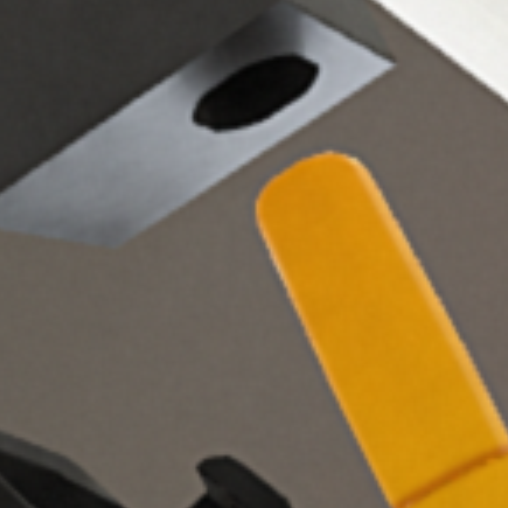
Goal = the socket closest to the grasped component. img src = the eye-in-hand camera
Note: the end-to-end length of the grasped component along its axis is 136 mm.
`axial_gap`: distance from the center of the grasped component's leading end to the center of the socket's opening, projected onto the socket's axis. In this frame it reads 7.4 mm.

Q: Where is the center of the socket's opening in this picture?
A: (256, 94)

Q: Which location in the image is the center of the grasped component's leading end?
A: (302, 175)

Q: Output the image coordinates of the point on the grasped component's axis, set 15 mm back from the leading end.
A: (373, 318)

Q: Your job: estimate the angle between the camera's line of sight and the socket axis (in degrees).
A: 65

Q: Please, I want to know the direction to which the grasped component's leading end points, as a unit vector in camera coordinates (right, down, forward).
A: [-0.44, -0.80, 0.40]

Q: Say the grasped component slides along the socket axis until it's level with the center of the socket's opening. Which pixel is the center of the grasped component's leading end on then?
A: (271, 109)

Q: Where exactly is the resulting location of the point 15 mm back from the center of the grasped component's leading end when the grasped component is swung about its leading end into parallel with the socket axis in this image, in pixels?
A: (369, 319)

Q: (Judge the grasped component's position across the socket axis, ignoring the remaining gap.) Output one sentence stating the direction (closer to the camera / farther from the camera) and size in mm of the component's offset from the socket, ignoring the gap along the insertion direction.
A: The component is 4.7 mm farther from the camera.

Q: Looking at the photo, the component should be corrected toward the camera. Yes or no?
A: Yes

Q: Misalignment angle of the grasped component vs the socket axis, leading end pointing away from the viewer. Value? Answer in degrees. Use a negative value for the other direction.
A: 0

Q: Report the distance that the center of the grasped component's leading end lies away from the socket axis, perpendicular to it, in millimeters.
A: 4.7
